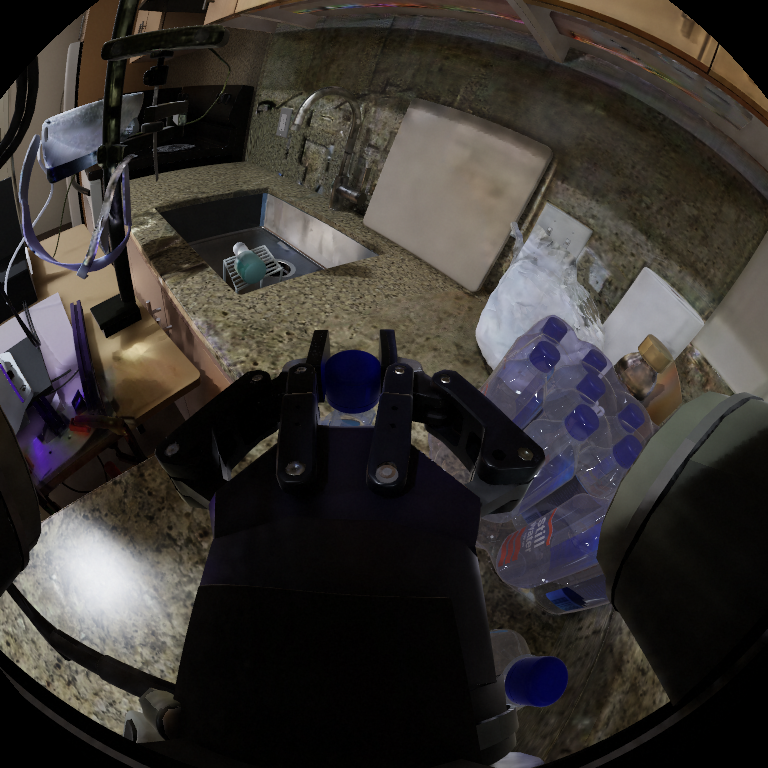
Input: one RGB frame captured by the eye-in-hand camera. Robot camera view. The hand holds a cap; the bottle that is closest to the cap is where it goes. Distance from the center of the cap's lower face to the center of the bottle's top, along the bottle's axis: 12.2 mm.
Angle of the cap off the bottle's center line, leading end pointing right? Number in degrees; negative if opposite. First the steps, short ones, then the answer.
Leading end at (353, 394)
20 mm back along its center line: (352, 364)
If it were straight, that would be at (361, 368)
The difference has a component of 9.8 px left
At about 2.03 px/mm, that's 9.8 / 2.03 = 4.8 mm
Its tail end leans asin(4.8 / 20) = 14° that way, so its leading end points right
Answer: +14

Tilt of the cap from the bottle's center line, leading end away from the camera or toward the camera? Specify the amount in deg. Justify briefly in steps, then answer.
Leading end at (353, 394)
20 mm back along its center line: (352, 364)
If it were straight, that would be at (361, 368)
The difference has a component of 2.0 px away from the camera
At about 1.41 px/mm, that's 2.0 / 1.41 = 1.4 mm
Its tail end leans asin(1.4 / 20) = 4° that way, so its leading end points toward the camera
Answer: toward, 4°

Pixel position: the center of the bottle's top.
(355, 411)

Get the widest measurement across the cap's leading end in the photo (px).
55 px

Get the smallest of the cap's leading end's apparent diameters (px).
37 px

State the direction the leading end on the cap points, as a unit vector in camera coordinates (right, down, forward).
[-0.06, 0.76, 0.65]

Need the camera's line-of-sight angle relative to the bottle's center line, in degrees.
39°

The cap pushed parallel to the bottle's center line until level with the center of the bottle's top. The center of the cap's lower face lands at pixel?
(348, 408)
